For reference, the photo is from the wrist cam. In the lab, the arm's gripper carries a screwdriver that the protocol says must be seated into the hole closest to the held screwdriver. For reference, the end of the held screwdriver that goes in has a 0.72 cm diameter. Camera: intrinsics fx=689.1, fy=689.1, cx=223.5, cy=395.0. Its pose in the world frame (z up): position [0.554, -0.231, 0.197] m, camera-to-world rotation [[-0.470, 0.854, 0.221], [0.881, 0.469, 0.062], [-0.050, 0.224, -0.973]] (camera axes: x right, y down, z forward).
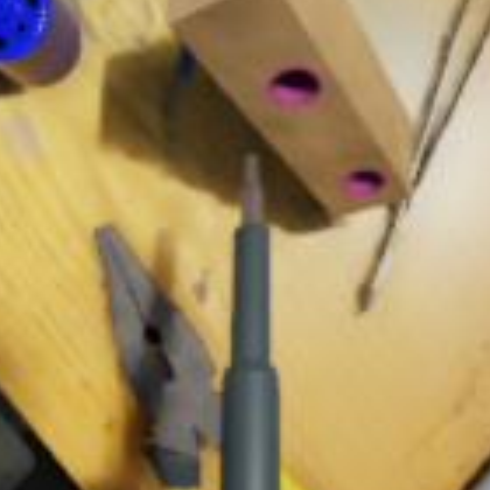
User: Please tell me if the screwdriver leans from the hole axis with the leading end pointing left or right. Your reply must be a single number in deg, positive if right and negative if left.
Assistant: -1

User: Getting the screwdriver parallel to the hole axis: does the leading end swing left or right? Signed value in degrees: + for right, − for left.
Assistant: 1

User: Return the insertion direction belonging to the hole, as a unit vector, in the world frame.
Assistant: [-0.78, -0.40, -0.48]

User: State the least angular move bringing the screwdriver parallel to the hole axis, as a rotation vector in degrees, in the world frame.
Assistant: [0, 2, -1]

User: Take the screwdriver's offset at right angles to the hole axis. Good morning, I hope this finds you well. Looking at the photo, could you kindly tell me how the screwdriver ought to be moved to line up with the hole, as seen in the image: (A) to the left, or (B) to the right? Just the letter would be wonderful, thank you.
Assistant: B

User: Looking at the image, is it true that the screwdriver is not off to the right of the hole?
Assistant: Yes

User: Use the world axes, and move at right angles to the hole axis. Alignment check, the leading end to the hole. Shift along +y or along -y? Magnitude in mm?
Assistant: +y, 6.0 mm

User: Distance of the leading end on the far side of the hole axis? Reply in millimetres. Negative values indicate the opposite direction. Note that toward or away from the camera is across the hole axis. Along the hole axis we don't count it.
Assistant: 5.6

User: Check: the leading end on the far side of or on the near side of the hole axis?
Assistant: Far side

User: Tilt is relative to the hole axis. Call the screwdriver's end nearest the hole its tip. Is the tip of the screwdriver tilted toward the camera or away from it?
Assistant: away
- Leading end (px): (252, 155)
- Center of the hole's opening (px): (295, 87)
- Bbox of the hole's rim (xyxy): [271, 69, 319, 103]
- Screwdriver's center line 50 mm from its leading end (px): (250, 390)
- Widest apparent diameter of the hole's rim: 48 px
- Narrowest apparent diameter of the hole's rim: 34 px
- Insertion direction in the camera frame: [0.04, -0.96, 0.27]
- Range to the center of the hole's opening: 15.0 cm
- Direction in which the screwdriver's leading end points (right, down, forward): [0.02, -0.95, 0.31]
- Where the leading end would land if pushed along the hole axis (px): (254, 106)
